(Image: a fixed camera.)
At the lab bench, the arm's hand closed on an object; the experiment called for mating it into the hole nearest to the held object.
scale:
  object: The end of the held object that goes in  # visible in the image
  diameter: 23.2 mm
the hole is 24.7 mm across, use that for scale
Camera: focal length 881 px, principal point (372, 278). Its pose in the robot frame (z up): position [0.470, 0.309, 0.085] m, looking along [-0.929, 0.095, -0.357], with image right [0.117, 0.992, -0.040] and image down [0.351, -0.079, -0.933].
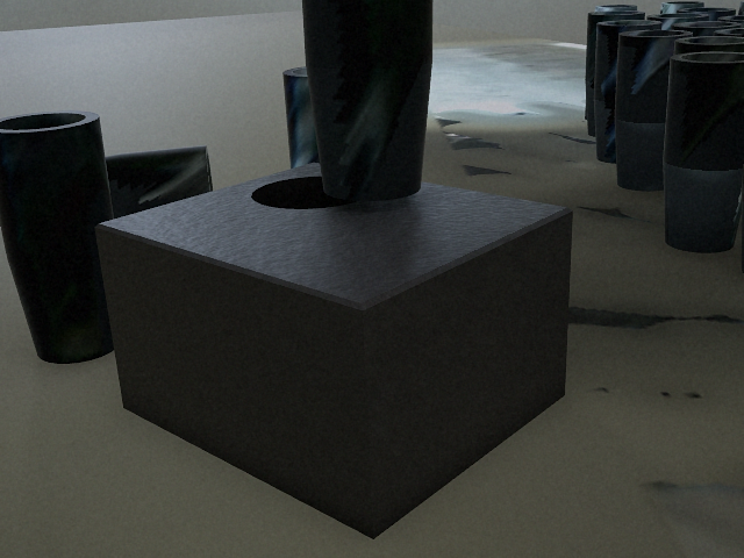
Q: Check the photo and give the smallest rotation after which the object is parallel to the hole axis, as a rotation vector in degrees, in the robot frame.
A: [1, 0, 0]

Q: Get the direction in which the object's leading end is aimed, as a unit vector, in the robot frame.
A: [0.01, -0.02, -1.00]

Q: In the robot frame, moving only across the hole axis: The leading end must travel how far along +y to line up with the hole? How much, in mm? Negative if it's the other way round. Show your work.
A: Move right ≈ -11.7 mm, along [0.07, 1.00, 0.00]
Move to the far side ≈ 7.4 mm, along [-1.00, 0.07, 0.00]
y: -11.7 × 1.0 + 7.4 × 0.07 = -11.2 mm
=> -11.2

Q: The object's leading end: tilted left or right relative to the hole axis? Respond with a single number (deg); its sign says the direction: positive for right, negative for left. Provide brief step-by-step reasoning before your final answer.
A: Leading end at (372, 188)
30 mm back along its center line: (368, 27)
If it were straight, that would be at (365, 27)
The difference has a component of 2.6 px right
At about 5.51 px/mm, that's 2.6 / 5.51 = 0.5 mm
Its tail end leans asin(0.5 / 30) = 1° that way, so its leading end points left
=> -1

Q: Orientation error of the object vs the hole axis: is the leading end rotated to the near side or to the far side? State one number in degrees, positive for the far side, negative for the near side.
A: -1

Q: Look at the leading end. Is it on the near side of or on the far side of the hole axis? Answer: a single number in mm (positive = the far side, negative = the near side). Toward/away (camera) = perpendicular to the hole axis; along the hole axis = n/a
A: -7.4

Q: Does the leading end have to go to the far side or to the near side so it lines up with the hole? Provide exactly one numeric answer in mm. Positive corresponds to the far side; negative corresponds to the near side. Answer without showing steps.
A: 7.4

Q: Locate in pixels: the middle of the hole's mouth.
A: (313, 191)

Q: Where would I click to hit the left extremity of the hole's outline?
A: (251, 194)

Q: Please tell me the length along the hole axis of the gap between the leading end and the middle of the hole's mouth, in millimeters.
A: 2.0

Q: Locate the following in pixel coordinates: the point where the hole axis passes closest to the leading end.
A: (312, 181)
